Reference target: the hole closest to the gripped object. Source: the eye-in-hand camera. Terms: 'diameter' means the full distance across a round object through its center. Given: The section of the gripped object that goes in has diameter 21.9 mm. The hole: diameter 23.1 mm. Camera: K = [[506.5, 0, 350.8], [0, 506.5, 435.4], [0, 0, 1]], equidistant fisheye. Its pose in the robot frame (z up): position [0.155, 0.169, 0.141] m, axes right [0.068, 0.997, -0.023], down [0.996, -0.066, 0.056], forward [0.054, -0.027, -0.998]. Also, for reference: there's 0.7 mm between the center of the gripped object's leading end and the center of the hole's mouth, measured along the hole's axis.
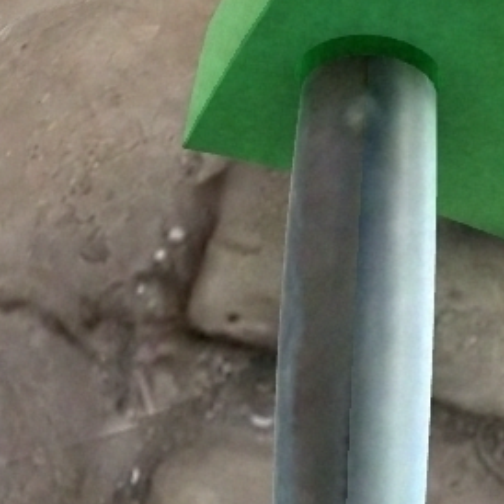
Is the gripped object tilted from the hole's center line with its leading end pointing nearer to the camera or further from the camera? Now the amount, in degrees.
Further, 1°

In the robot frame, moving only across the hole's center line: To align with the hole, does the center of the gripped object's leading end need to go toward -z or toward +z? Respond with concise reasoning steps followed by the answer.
Move to the right ≈ -0.1 mm, along [0.12, 0.99, -0.02]
Move further from the camera ≈ -2.7 mm, along [0.00, -0.02, -1.00]
z: -0.1 × -0.02 + -2.7 × -1.0 = 2.7 mm
=> +z

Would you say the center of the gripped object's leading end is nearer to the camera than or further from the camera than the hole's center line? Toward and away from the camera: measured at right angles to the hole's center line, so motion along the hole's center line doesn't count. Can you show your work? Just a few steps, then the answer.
Leading end at (368, 92), hole at (368, 79)
Gap along the axis ≈ 0.7 mm
Pushed straight in, it lands at (369, 89)
Its miss has a component of 9.3 px further from the camera
Scale that way ≈ 3.46 px/mm
Offset = 9.3 / 3.46 = 2.7 mm
=> Further

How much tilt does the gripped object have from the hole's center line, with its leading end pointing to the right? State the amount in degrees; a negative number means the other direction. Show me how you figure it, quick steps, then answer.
Leading end at (368, 92)
50 mm back along its center line: (357, 398)
If it were straight, that would be at (352, 398)
The difference has a component of 5.6 px to the right
At about 7.13 px/mm, that's 5.6 / 7.13 = 0.8 mm
Its rear end leans asin(0.8 / 50) = 1° that way, so its leading end points to the left
=> -1

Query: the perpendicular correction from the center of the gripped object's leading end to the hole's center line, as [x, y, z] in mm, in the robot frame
[0.0, 0.0, 2.7]

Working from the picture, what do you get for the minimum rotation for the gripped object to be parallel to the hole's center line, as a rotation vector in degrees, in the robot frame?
[0, 1, -1]
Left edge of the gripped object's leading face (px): (301, 91)
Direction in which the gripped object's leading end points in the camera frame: [0.04, -1.00, -0.05]
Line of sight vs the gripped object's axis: 54°
